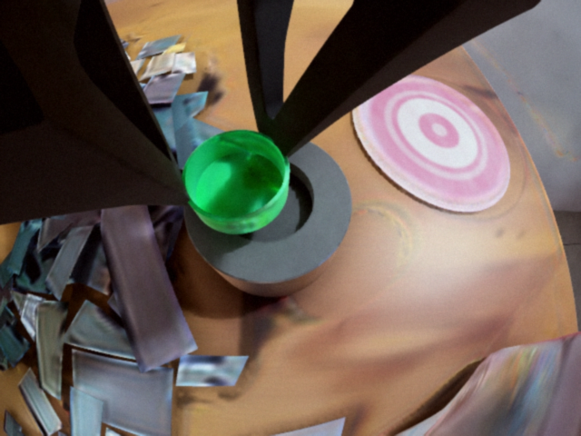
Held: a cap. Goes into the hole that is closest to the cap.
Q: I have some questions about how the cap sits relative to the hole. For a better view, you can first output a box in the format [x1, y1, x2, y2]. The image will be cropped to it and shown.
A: [130, 50, 390, 310]
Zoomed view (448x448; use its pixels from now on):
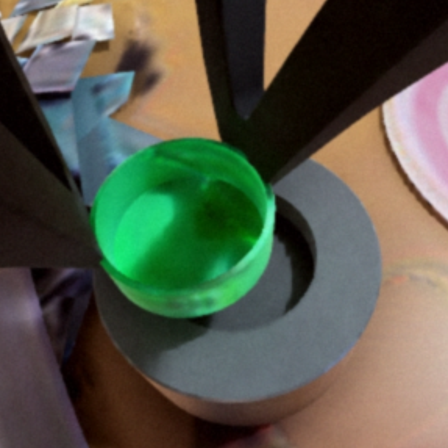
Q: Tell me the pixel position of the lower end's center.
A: [188, 241]
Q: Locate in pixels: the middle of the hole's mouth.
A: [234, 252]
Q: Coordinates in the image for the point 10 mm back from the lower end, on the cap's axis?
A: [179, 210]
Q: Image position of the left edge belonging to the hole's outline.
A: [154, 273]
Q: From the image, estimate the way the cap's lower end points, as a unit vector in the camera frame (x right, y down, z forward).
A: [-0.02, 0.41, 0.91]
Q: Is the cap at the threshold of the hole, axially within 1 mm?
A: No
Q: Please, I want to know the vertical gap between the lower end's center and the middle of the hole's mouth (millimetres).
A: 7
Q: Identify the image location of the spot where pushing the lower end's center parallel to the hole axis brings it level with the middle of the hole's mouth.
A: [194, 259]
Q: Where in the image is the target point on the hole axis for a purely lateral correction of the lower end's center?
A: [231, 234]
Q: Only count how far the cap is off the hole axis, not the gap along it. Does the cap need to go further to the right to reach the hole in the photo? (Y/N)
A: Y
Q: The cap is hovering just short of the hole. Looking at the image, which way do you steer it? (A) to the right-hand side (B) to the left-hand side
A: A
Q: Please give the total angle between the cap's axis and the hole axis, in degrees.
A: 1
